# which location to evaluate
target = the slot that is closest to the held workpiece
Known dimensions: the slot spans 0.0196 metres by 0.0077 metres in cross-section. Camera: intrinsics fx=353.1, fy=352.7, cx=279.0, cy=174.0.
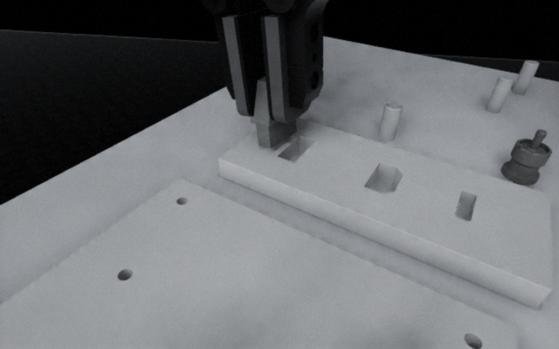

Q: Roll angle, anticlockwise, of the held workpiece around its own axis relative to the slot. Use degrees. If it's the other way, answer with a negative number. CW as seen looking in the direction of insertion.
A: -6.6

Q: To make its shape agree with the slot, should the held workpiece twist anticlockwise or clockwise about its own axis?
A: Anticlockwise

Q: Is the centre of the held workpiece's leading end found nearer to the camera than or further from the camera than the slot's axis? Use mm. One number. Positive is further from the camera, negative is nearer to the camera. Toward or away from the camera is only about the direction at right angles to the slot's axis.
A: 4.2

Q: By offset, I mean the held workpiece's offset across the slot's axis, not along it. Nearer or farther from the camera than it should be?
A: farther

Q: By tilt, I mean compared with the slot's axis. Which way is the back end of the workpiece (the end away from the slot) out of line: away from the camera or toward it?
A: Away from the camera

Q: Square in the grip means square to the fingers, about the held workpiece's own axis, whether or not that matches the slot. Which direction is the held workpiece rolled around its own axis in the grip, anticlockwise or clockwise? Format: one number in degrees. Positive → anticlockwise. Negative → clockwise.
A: -6.3

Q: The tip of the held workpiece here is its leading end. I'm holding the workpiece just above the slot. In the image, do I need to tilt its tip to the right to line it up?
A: No

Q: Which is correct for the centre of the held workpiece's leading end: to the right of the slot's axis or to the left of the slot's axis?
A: Left

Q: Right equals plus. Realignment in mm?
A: 8.2 mm

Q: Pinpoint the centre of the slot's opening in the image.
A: (297, 148)

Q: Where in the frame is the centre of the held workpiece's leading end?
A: (278, 138)

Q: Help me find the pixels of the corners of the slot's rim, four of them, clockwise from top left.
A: (277, 156), (300, 135), (316, 140), (293, 162)

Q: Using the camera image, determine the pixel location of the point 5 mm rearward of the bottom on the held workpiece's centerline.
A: (277, 127)

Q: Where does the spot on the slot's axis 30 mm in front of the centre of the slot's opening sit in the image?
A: (302, 78)

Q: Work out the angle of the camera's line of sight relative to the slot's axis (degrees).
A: 57.7

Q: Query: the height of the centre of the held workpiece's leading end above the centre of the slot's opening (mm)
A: 1.6

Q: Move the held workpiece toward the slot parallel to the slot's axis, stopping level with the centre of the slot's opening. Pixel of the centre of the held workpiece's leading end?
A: (277, 141)

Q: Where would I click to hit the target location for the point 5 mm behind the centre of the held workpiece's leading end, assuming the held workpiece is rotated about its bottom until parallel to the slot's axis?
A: (278, 127)
